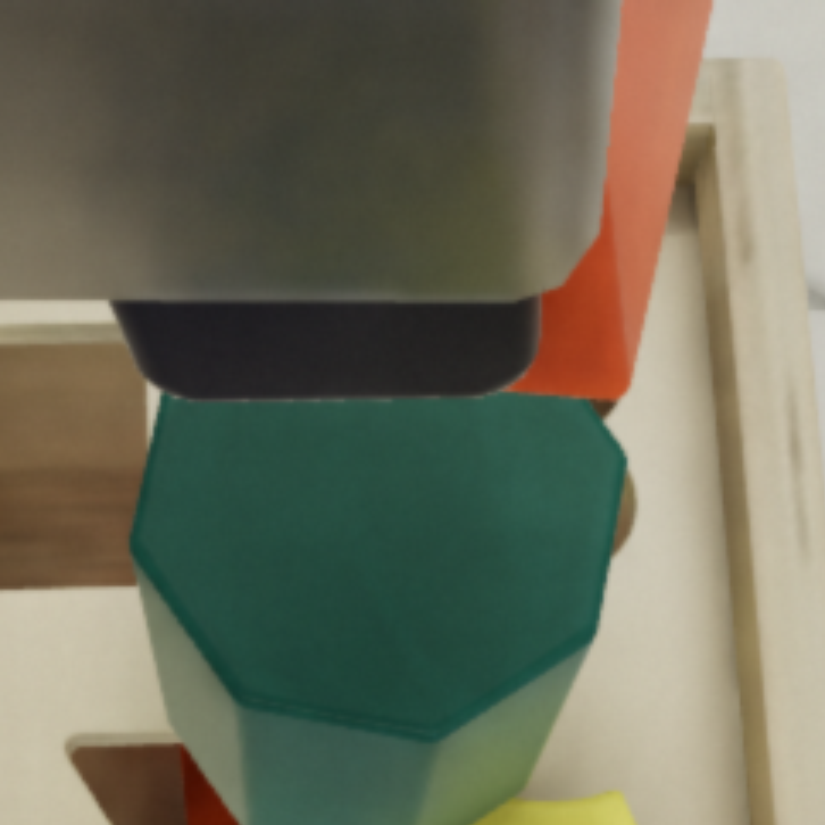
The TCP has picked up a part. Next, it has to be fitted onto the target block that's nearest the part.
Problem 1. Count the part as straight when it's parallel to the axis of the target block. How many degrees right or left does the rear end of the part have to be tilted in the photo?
14° right.
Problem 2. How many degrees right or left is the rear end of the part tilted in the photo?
14° left.
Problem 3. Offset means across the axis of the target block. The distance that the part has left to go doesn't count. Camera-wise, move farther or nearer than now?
Nearer
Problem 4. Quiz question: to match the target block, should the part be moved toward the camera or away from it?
Toward it
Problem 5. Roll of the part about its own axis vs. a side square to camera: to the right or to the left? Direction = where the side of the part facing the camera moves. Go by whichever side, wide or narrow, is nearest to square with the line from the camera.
left
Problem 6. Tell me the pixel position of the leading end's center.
(433, 172)
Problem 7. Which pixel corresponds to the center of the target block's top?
(380, 495)
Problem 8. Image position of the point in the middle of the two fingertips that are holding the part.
(354, 90)
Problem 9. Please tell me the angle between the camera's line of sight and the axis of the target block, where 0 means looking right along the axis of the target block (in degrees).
27
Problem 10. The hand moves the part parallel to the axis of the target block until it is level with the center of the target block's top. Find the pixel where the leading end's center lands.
(414, 427)
